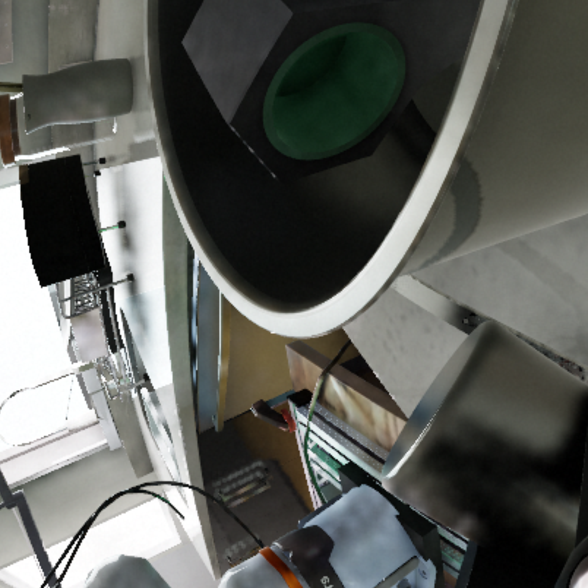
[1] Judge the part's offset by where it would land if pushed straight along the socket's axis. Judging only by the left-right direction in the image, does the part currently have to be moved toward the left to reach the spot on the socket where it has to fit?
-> No

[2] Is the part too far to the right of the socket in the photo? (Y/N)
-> N

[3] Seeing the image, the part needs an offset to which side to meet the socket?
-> The right

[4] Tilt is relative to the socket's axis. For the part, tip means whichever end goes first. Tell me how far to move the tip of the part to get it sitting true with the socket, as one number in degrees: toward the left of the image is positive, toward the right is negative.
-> -15°

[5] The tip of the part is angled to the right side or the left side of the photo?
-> It is angled to the left side.

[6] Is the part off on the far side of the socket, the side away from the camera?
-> No

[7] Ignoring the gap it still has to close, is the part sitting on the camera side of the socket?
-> Yes

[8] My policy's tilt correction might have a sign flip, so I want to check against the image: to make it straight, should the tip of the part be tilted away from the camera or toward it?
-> The tip should be tilted away from the camera.

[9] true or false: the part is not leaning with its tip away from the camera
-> true

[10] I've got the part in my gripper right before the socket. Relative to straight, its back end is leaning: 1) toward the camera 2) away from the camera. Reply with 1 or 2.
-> 2
